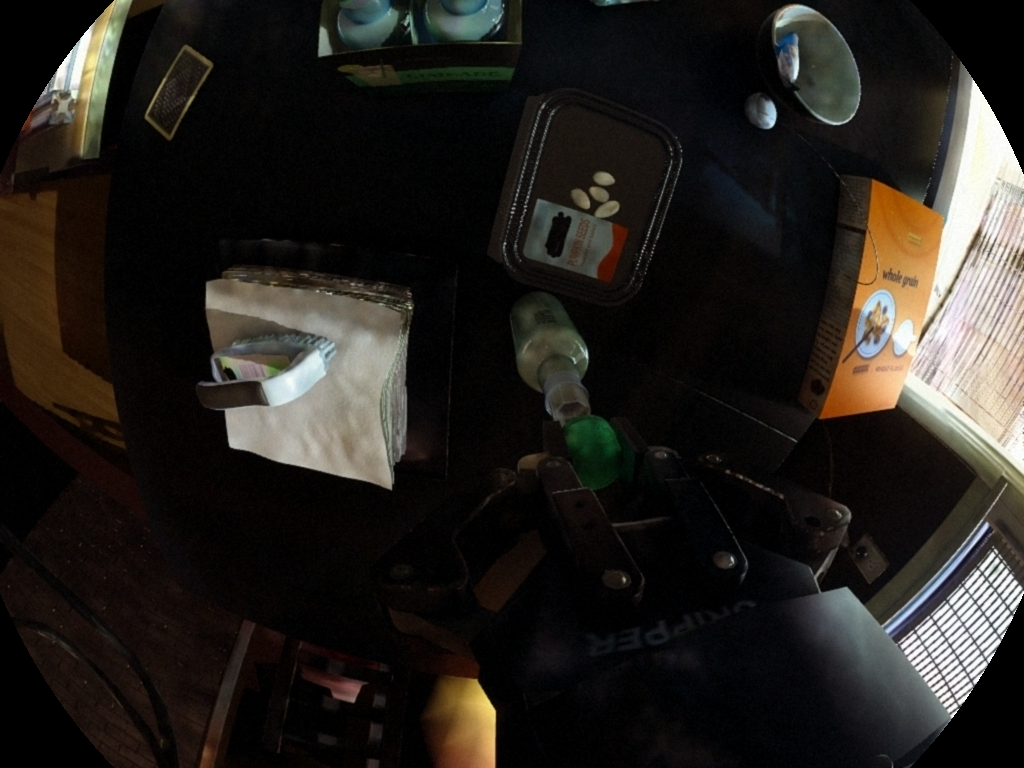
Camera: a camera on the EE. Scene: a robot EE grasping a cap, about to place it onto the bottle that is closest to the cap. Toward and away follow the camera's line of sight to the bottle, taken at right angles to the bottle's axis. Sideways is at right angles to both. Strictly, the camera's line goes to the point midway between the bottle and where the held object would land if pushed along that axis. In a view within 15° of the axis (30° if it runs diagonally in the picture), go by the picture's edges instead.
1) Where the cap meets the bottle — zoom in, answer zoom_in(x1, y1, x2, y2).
zoom_in(470, 330, 640, 500)
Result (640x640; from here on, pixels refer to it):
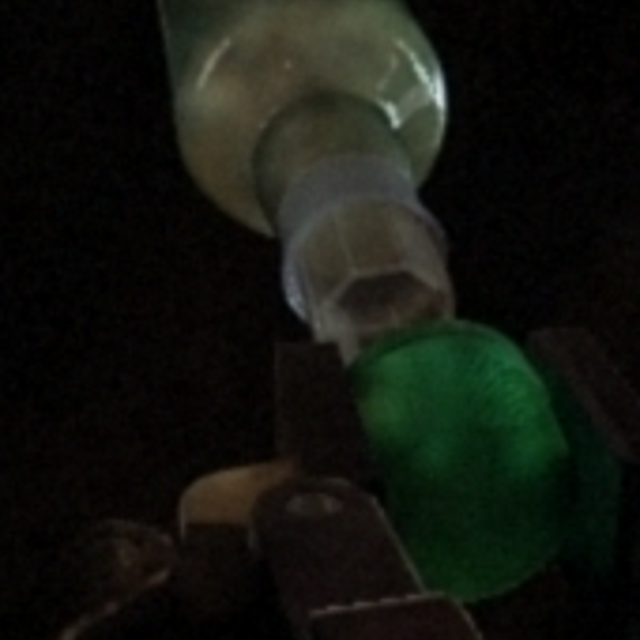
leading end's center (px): [433, 409]
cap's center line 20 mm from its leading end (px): [467, 514]
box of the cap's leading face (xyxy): [328, 318, 535, 493]
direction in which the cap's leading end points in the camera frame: [-0.02, -0.44, 0.90]
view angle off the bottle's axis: 36 deg
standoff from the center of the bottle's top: 27.3 mm
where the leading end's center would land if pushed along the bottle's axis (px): [389, 286]

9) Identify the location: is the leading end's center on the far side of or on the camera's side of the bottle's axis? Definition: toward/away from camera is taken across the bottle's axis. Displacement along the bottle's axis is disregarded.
camera's side

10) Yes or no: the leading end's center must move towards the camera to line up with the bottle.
no

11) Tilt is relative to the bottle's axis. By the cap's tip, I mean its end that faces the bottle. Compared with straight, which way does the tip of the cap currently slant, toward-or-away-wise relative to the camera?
Away from the camera

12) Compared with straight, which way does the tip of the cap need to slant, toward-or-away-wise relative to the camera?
Toward the camera

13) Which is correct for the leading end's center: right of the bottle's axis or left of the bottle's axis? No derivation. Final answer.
right

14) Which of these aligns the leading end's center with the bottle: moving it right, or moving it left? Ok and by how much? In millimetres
left, 2.2 mm
